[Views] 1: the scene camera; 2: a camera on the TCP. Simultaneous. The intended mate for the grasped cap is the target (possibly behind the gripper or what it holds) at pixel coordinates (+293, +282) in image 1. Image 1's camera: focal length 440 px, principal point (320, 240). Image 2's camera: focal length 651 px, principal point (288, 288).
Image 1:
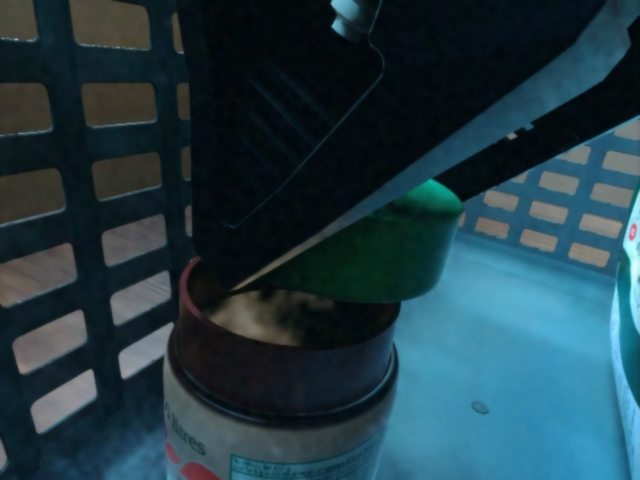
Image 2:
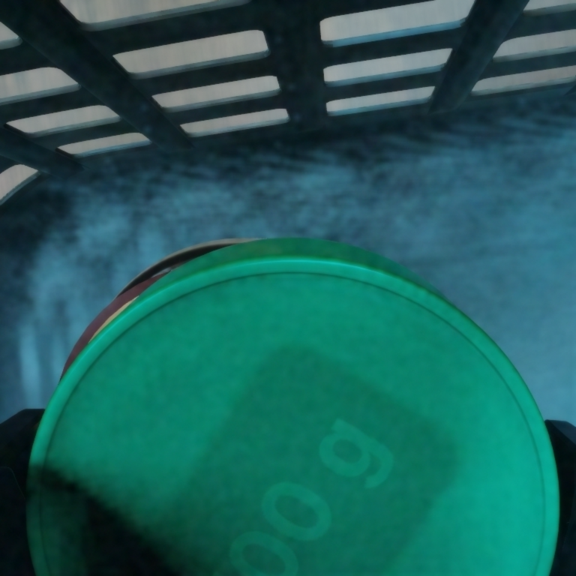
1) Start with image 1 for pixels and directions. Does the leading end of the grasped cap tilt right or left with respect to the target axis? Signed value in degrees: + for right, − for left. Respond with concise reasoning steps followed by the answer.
Leading end at (324, 237)
10 mm back along its center line: (332, 204)
If it were straight, that would be at (329, 204)
The difference has a component of 3.4 px right
At about 3.62 px/mm, that's 3.4 / 3.62 = 0.9 mm
Its back end leans asin(0.9 / 10) = 5° that way, so its leading end points left
Final answer: -5
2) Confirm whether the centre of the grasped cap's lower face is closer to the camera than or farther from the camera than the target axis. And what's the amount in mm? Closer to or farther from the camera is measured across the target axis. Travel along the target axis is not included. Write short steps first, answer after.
Image 1: leading end at (324, 237), target at (293, 282)
Image 2: leading end at (291, 457), target at (221, 437)
Let g be the gap along the axis, d the offset away from image 1's camera, and s the offset to the right in image 1
s ≈ 7.1 mm
In image 1 it looks 13.6 mm out along the axis: 0.87 g + 0.49 d - 0.02 s = 13.6
In image 2 it looks -2.4 mm out along the axis: 0.34 g - 0.85 d + 0.41 s = -2.4
Solving: g = 10.0 mm, d = 10.3 mm
Final answer: Farther, 10.3 mm
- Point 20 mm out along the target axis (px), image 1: (301, 213)
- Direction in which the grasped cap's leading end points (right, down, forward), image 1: [-0.22, 0.90, 0.39]
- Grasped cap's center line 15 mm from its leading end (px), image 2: (291, 504)
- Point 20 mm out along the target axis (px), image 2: (197, 481)
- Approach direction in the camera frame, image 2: [0.07, -0.08, 0.99]
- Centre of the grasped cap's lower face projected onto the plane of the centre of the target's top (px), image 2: (295, 437)
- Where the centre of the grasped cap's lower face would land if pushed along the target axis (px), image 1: (320, 268)
